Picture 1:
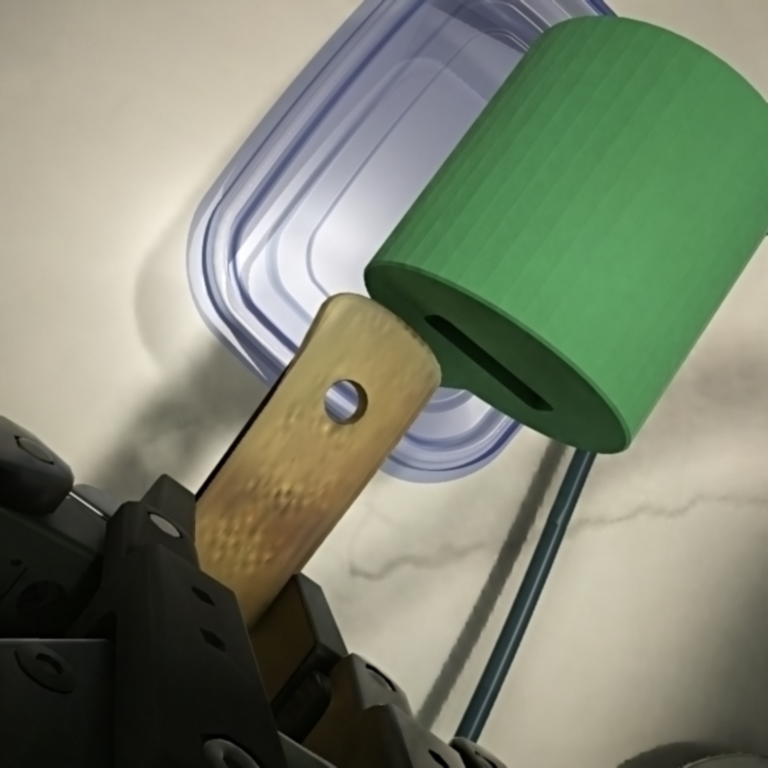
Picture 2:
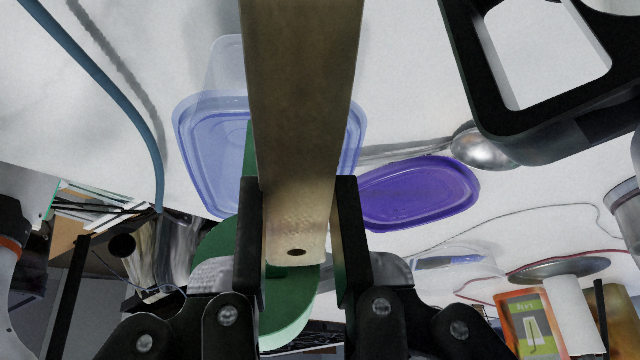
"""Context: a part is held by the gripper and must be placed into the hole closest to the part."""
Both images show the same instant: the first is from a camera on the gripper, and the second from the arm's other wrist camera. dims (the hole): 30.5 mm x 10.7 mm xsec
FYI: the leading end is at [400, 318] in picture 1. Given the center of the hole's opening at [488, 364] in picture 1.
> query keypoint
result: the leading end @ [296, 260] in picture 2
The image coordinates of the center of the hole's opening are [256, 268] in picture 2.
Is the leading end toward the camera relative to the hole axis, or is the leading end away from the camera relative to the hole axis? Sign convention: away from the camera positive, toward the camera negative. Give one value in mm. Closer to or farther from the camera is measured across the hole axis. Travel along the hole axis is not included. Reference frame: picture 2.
0.2
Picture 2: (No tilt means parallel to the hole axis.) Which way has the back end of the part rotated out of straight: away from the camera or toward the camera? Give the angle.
Away from the camera, 3°
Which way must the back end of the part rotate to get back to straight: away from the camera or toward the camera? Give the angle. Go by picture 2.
Toward the camera, 3°
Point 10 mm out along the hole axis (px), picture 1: [460, 405]
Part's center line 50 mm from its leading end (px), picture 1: [240, 535]
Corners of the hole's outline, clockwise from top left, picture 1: [420, 317], [439, 313], [558, 411], [533, 410]
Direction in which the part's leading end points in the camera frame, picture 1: [0.59, -0.80, 0.13]
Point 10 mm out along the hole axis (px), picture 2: [254, 262]
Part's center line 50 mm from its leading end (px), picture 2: [298, 211]
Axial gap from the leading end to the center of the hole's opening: 3.7 mm
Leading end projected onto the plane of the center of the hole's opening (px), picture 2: [296, 262]
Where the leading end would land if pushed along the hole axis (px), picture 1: [411, 303]
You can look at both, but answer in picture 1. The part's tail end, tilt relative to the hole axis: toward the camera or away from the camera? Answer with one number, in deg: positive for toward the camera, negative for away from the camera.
-3
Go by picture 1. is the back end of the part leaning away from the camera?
yes
